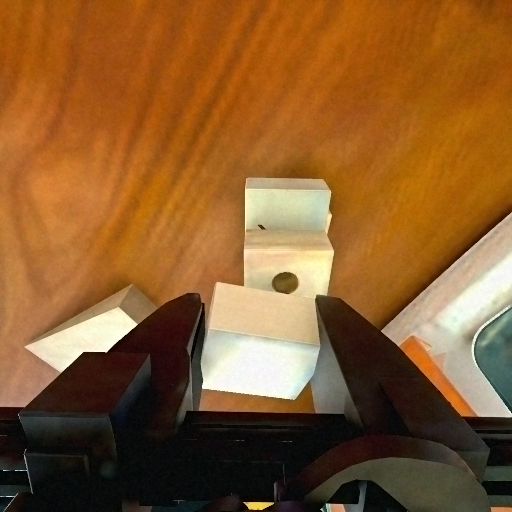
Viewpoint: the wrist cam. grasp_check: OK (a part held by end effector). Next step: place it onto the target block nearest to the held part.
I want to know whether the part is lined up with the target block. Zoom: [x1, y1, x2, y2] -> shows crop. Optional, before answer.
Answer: [120, 150, 420, 450]
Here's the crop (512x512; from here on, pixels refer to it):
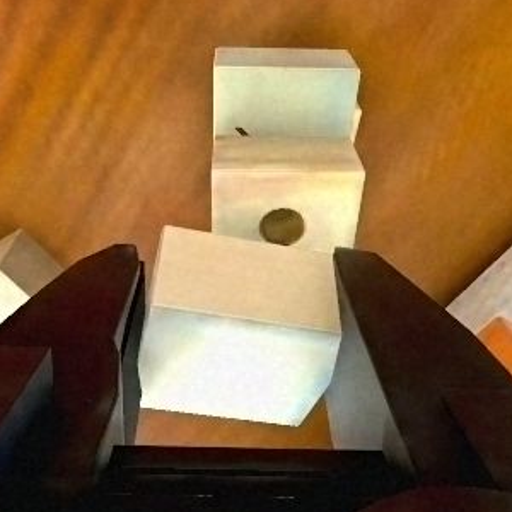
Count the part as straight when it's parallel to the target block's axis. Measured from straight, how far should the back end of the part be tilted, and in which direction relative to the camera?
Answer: 10°, toward the camera
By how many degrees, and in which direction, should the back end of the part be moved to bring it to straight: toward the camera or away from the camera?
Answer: 10°, toward the camera
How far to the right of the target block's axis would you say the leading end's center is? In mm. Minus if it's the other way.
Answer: -10
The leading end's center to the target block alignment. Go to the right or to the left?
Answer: right
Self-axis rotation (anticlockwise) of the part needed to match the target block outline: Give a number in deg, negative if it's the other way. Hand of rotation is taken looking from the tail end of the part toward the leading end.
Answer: 13
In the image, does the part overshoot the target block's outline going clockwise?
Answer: Yes.
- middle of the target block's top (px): [284, 230]
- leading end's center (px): [236, 294]
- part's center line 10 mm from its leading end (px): [235, 344]
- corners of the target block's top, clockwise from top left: [210, 169], [367, 171], [348, 284], [211, 282]
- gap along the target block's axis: 18 mm
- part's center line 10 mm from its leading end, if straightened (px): [236, 337]
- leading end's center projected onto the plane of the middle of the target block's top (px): [236, 233]
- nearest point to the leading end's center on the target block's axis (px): [292, 291]
